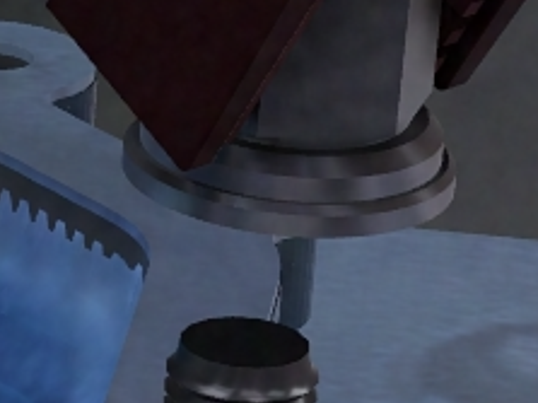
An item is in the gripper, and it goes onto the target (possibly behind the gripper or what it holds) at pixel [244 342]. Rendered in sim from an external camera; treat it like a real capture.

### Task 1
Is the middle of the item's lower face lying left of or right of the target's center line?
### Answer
right

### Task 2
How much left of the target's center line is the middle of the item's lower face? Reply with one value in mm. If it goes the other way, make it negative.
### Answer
-3

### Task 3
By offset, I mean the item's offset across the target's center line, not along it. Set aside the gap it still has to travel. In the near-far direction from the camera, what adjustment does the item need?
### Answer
Move it nearer the camera.

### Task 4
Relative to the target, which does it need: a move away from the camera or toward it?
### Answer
toward
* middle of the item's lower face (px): (288, 175)
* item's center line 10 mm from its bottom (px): (297, 77)
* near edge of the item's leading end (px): (283, 236)
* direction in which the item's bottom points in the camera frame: [-0.08, 0.91, 0.40]
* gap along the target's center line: 15 mm
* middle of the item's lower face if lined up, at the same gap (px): (257, 192)
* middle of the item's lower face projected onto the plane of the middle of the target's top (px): (275, 323)
